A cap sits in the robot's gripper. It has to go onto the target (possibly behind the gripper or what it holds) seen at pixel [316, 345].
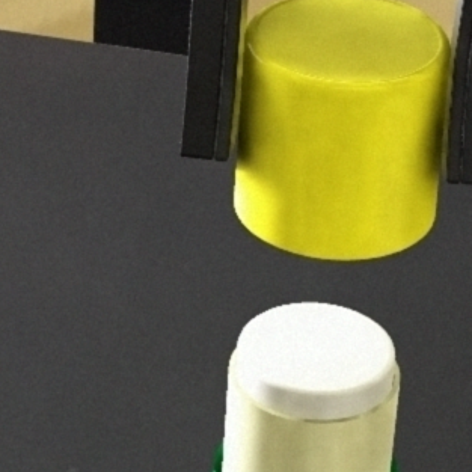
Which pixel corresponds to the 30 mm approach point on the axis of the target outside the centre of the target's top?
(330, 184)
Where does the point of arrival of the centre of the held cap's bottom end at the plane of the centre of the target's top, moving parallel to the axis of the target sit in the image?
(321, 351)
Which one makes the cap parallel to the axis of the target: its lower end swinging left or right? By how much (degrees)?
left, 0.5 deg
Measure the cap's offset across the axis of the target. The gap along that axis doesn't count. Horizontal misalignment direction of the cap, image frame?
right
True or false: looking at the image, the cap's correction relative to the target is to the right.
False
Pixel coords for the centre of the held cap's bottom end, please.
(334, 206)
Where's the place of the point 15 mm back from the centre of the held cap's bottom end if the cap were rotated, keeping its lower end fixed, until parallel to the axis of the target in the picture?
(342, 121)
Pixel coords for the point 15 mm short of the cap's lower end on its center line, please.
(341, 119)
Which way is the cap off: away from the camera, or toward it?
toward
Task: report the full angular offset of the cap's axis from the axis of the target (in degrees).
1.5 deg
